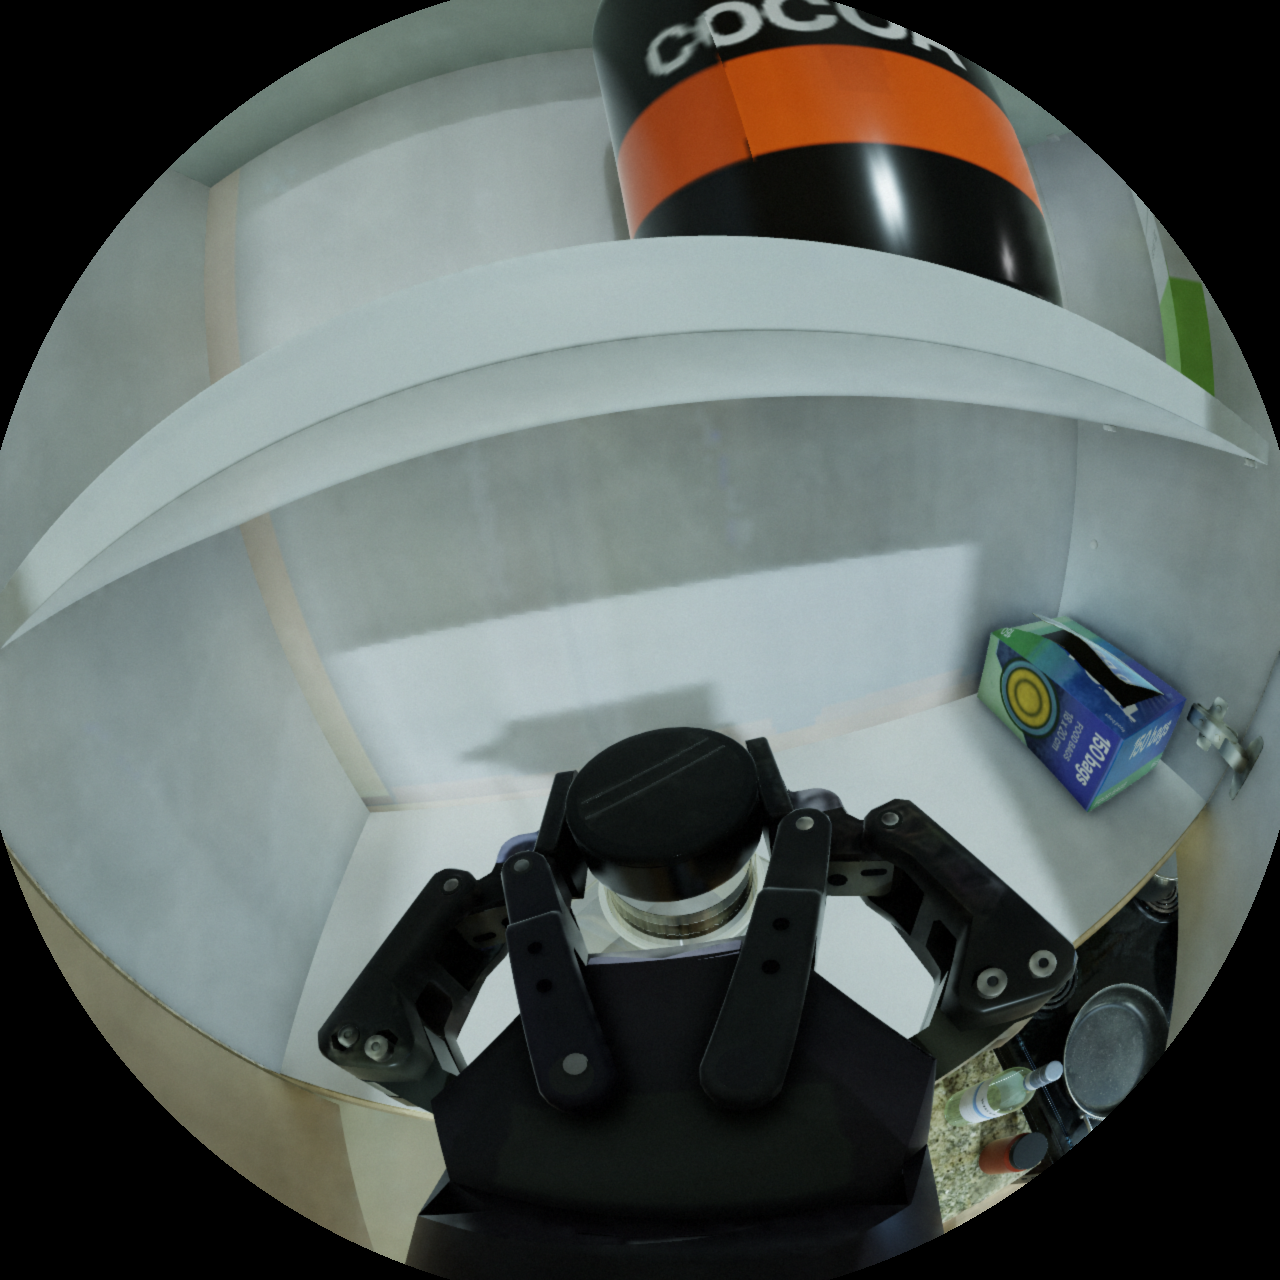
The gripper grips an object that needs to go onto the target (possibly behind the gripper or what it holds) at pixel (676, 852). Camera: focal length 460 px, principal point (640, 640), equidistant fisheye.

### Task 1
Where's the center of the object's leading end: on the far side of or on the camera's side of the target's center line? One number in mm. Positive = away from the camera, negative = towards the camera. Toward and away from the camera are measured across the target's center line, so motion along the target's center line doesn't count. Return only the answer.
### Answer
2.5
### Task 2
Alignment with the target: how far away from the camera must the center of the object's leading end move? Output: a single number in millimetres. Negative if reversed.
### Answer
-2.5
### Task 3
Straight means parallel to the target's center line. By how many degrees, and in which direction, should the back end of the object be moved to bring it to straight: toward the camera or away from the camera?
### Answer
3°, toward the camera
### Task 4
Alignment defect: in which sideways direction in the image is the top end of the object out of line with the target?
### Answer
Left
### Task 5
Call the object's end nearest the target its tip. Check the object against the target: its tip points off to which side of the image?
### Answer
Right
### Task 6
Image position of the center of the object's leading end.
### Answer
(671, 828)
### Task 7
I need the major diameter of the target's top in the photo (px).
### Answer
158 px
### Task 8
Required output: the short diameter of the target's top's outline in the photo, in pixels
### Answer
121 px
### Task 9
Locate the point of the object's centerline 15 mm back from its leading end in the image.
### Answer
(661, 793)
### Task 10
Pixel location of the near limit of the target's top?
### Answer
(687, 919)
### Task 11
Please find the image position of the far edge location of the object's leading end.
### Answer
(662, 772)
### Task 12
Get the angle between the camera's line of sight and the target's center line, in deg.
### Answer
37 degrees
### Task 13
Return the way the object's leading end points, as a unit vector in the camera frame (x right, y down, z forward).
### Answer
[0.22, 0.90, 0.38]
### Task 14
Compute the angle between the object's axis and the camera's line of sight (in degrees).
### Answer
44 degrees
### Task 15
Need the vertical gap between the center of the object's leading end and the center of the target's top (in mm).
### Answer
9.2 mm
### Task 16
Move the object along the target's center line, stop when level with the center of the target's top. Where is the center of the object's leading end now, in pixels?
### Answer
(674, 846)
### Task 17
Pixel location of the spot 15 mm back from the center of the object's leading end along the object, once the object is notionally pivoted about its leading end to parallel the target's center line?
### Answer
(665, 794)
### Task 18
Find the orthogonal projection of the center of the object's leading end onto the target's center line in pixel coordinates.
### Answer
(673, 834)
